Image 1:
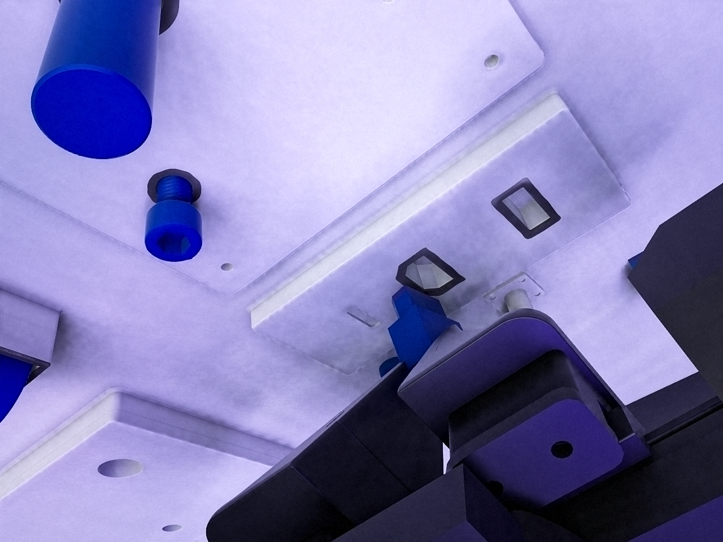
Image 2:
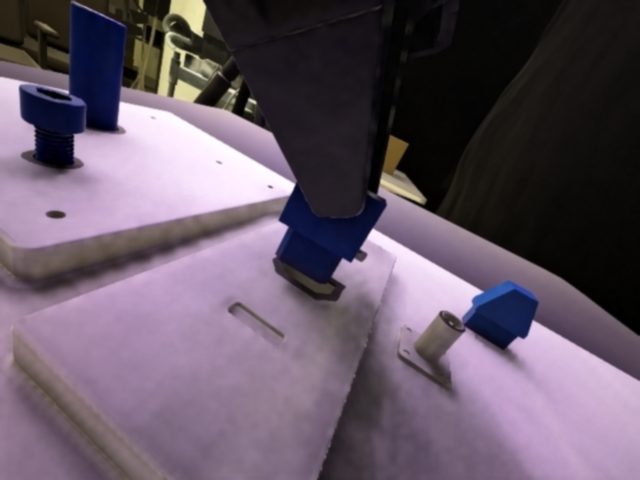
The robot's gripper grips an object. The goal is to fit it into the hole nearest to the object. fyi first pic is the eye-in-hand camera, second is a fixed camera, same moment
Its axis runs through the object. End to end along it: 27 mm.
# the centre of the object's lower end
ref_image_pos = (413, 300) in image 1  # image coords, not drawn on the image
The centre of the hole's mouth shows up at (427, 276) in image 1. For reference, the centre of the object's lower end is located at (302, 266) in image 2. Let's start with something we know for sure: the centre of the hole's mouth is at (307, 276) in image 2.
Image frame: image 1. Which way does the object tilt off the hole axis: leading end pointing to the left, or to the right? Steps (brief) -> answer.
Leading end at (413, 300)
10 mm back along its center line: (423, 324)
If it were straight, that would be at (421, 325)
The difference has a component of 2.9 px to the right
At about 3.27 px/mm, that's 2.9 / 3.27 = 0.9 mm
Its rear end leans asin(0.9 / 10) = 5° that way, so its leading end points to the left
Final answer: left
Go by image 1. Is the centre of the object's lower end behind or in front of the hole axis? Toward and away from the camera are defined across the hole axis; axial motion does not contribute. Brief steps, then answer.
Image 1: leading end at (413, 300), hole at (427, 276)
Image 2: leading end at (302, 266), hole at (307, 276)
Let g be the gap along the axis, d the offset away from image 1's camera, and s the offset to the right in image 1
s ≈ -6.6 mm
In image 1 it looks 5.9 mm out along the axis: 0.79 g + 0.62 d + 0.01 s = 5.9
In image 2 it looks 1.8 mm out along the axis: 0.85 g - 0.31 d + 0.43 s = 1.8
Solving: g = 6.1 mm, d = 1.8 mm
Final answer: behind
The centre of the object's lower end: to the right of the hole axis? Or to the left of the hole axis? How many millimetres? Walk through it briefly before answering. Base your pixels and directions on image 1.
Leading end at (413, 300), hole at (427, 276)
Gap along the axis ≈ 6.1 mm
Pushed straight in, it lands at (409, 285)
Its miss has a component of 20.6 px to the left
Scale that way ≈ 3.12 px/mm
Offset = 20.6 / 3.12 = 6.6 mm
Final answer: 6.6 mm left
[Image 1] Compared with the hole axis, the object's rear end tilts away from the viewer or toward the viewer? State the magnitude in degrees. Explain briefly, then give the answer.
Leading end at (413, 300)
10 mm back along its center line: (423, 324)
If it were straight, that would be at (421, 325)
The difference has a component of 0.2 px toward the viewer
At about 1.83 px/mm, that's 0.2 / 1.83 = 0.1 mm
Its rear end leans asin(0.1 / 10) = 1° that way, so its leading end points away from the viewer
Final answer: 1 deg toward
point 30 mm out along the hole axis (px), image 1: (453, 354)
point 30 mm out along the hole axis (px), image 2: (350, 189)
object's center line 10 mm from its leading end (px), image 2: (318, 237)
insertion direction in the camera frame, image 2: [-0.40, 0.82, 0.40]
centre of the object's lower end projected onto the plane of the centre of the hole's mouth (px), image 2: (294, 282)
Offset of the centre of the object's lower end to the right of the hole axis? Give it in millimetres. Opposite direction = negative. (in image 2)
-2.5
